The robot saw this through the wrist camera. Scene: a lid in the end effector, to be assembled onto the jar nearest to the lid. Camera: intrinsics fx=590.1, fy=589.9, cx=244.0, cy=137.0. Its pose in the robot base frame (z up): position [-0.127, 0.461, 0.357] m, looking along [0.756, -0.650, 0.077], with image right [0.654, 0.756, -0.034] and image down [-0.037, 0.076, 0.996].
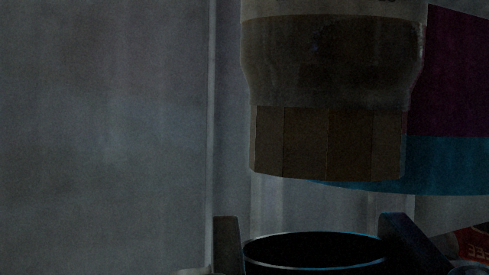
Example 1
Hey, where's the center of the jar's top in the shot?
[326, 171]

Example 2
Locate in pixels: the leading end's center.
[315, 247]

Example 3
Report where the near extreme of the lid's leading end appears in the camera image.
[313, 270]

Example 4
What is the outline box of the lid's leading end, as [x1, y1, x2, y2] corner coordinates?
[234, 230, 398, 270]

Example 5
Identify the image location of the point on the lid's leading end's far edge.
[316, 230]

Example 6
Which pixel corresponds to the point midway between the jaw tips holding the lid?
[307, 243]

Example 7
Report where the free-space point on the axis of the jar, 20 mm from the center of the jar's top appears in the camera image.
[322, 250]

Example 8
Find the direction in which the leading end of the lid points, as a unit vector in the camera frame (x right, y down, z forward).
[-0.04, -1.00, -0.06]

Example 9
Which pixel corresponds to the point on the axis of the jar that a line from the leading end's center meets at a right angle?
[322, 259]

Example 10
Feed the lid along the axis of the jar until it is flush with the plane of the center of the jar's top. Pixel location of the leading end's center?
[318, 165]

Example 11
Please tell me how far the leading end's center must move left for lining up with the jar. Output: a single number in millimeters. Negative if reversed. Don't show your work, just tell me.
-2

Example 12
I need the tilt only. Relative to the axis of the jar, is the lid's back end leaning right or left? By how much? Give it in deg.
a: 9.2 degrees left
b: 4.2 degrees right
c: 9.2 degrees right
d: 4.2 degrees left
b

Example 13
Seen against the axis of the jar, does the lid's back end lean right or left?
Right

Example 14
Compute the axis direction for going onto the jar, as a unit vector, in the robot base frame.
[0.00, 0.00, -1.00]

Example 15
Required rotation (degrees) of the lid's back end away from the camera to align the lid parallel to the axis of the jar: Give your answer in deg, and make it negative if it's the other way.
+0.7

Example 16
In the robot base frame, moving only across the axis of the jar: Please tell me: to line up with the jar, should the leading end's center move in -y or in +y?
+y

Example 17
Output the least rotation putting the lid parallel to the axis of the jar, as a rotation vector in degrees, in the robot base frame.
[4, -2, 0]

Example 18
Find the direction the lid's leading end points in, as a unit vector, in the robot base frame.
[-0.03, -0.07, -1.00]

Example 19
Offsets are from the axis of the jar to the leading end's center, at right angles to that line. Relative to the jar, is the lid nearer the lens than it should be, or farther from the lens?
Farther

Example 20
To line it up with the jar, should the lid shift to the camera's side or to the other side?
the camera's side
